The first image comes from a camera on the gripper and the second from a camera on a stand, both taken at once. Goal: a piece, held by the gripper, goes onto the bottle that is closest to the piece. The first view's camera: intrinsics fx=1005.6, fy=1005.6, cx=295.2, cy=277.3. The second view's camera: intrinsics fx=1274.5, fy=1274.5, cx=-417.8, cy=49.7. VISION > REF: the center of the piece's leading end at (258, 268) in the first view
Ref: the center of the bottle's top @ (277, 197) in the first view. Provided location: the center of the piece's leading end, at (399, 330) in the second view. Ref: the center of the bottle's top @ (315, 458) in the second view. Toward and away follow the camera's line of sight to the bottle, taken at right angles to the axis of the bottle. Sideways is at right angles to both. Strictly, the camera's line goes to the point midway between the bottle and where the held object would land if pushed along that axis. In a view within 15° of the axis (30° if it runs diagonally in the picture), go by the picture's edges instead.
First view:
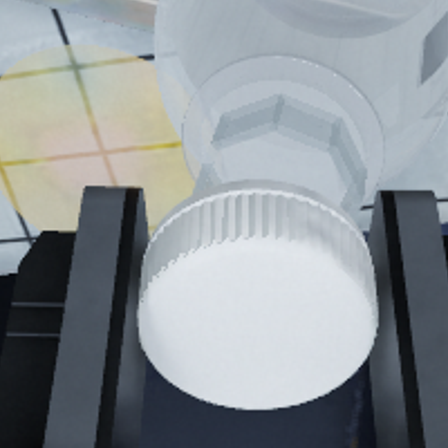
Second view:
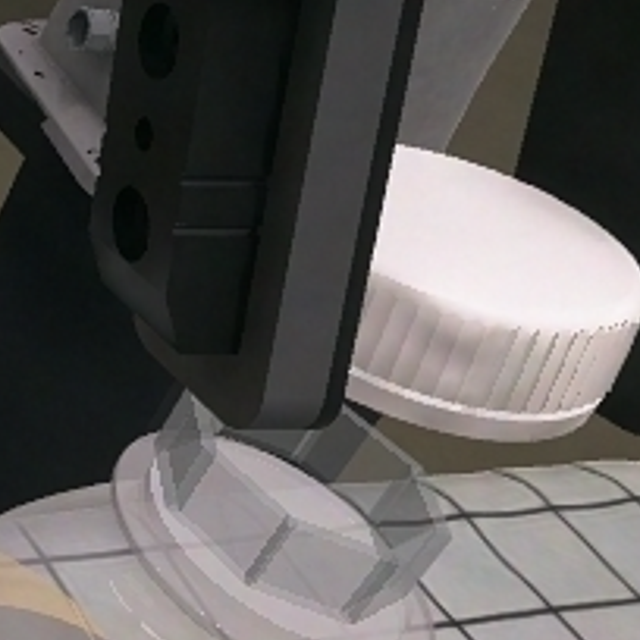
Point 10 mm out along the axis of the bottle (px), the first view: (266, 238)
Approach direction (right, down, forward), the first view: [0.12, -0.61, 0.78]
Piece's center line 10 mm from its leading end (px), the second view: (438, 237)
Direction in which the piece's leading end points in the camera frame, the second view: [-0.07, 0.90, 0.43]
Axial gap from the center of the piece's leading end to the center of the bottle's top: 15.9 mm
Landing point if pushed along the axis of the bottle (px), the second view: (313, 453)
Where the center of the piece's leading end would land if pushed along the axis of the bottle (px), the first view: (275, 201)

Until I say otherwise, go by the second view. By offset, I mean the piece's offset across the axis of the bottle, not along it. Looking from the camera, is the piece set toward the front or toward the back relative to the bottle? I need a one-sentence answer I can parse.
It is set toward the back.

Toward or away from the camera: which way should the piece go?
Toward the camera

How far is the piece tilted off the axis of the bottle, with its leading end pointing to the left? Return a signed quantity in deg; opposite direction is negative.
-9

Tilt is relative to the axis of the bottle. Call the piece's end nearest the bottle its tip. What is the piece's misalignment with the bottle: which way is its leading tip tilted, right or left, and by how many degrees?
Right, 9 degrees

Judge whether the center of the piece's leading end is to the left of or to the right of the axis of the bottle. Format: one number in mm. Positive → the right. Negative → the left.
-0.3

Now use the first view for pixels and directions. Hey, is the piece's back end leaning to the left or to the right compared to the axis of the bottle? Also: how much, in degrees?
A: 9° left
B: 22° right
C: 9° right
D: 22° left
C

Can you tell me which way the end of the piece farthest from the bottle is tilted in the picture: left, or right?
Right
